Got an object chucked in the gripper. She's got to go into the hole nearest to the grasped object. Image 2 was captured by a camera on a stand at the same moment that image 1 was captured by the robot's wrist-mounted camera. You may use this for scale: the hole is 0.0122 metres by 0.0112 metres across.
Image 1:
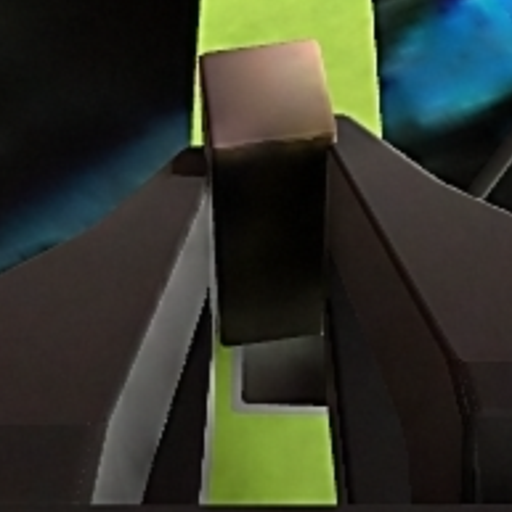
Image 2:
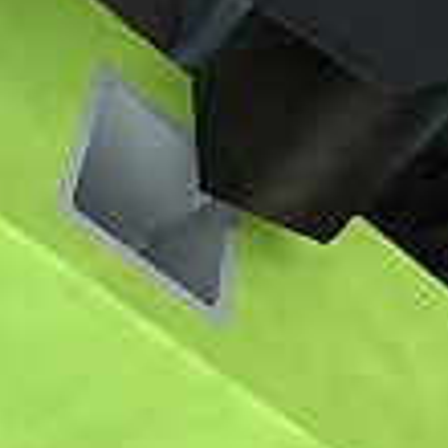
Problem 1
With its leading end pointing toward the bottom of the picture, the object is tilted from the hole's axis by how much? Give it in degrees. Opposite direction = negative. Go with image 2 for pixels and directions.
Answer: 10

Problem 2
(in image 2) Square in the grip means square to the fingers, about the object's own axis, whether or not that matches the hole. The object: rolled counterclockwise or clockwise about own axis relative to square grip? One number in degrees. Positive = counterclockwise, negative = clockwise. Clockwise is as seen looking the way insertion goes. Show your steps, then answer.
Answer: Across its leading end, its midline runs from (190,133) to (317,189)
Square in the fingers, that would run from (190,126) to (318,196)
So it's rolled about 8° counterclockwise
So: 8

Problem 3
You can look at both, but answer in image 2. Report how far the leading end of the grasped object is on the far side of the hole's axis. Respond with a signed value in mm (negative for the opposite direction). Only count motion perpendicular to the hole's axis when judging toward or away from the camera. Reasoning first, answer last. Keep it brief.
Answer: Image 2: leading end at (255,162), hole at (159,190)
Image 1: leading end at (266,296), hole at (300,355)
Let g be the gap along the axis, d the offset away from image 2's camera, and s the offset downward in image 2
s ≈ 2.3 mm
In image 2 it looks 5.9 mm out along the axis: 0.84 g + 0.54 d - 0.01 s = 5.9
In image 1 it looks -4.1 mm across the axis (right is positive): -0.92 d + 0.39 s = -4.1
Solving: g = 3.6 mm, d = 5.4 mm
So: 5.4

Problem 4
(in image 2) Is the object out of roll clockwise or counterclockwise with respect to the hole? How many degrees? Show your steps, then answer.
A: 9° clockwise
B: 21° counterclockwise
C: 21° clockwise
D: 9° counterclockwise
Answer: Across its leading end, its midline runs from (190,133) to (317,189)
Matched to the hole, that would run from (190,125) to (318,197)
So it's rolled about 9° counterclockwise
So: D

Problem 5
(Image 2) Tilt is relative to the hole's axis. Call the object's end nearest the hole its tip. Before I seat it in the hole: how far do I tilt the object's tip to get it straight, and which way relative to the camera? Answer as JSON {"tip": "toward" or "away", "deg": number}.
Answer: {"tip": "toward", "deg": 3}

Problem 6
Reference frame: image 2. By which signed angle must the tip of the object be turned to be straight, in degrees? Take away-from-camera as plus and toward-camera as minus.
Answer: -3°
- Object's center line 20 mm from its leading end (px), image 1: (266,204)
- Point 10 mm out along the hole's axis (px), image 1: (304,298)
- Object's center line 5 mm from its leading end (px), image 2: (301,111)
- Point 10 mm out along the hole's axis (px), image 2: (275,99)
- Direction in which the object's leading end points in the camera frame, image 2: [-0.61, 0.71, 0.35]
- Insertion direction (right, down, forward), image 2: [-0.74, 0.59, 0.31]
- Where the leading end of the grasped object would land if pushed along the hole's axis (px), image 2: (217,191)
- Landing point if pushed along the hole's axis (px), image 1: (265,316)
